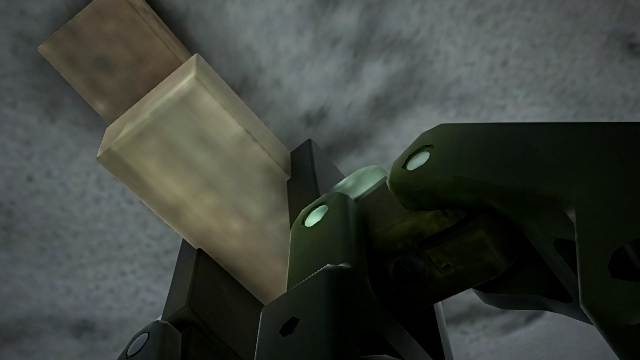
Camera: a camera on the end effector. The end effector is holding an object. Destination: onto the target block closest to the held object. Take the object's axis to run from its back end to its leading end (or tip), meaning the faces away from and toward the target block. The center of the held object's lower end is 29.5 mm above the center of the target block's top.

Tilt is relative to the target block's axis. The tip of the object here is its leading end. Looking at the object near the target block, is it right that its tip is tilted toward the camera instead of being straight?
Yes
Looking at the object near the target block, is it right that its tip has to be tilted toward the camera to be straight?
No
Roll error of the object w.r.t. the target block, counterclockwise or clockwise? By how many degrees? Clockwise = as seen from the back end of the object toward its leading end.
1° counterclockwise
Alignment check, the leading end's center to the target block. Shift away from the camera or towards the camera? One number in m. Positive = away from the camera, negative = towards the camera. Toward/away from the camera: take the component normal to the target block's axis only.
-0.0038
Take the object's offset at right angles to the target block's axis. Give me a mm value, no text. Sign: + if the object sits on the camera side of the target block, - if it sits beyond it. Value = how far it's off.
-3.8
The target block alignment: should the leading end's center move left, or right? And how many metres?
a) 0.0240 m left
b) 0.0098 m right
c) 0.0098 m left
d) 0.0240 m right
a
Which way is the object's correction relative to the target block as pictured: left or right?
Left
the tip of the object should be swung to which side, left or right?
right
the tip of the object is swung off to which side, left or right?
left
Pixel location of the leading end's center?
(270, 209)
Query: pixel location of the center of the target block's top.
(180, 133)
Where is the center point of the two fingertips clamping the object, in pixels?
(276, 217)
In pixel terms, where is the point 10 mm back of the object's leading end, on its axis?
(273, 233)
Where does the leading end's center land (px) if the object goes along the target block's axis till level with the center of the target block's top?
(269, 160)
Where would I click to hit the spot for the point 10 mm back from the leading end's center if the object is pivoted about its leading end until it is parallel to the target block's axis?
(270, 230)
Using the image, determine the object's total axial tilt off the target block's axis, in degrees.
6
